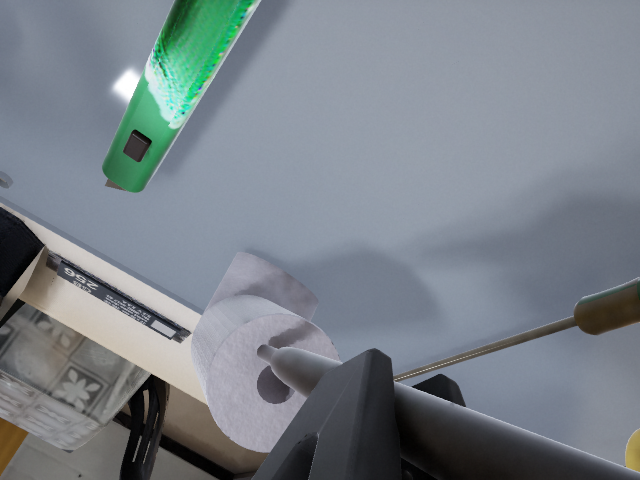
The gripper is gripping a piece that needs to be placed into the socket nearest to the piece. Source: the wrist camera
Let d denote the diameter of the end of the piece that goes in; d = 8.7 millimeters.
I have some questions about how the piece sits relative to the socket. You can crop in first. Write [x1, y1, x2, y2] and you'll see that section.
[170, 260, 380, 470]
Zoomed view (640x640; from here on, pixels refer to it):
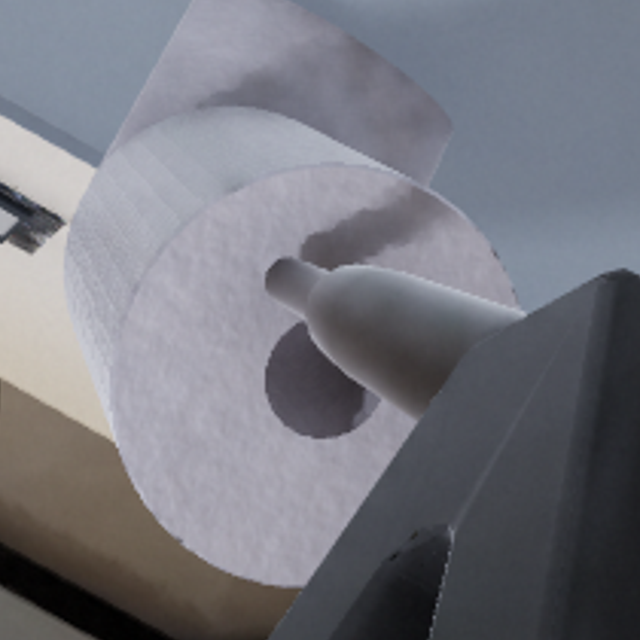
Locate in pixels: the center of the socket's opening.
(326, 376)
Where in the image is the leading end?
(287, 281)
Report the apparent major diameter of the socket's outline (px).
127 px
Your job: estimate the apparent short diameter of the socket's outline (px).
118 px
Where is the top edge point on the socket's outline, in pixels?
(326, 313)
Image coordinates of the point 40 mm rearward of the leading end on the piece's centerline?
(454, 361)
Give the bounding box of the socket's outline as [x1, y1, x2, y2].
[264, 314, 386, 439]
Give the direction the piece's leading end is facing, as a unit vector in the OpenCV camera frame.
[-0.35, 0.04, 0.94]
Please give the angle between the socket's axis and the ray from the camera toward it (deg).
17°
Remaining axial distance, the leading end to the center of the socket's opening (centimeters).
0.31 cm
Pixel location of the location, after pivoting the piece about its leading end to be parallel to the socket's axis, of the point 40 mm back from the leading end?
(400, 388)
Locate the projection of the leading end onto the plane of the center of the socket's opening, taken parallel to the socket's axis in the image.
(281, 274)
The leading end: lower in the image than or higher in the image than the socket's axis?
higher
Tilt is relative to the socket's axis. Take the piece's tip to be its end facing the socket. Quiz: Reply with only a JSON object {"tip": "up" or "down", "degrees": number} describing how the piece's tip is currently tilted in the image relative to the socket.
{"tip": "down", "degrees": 2}
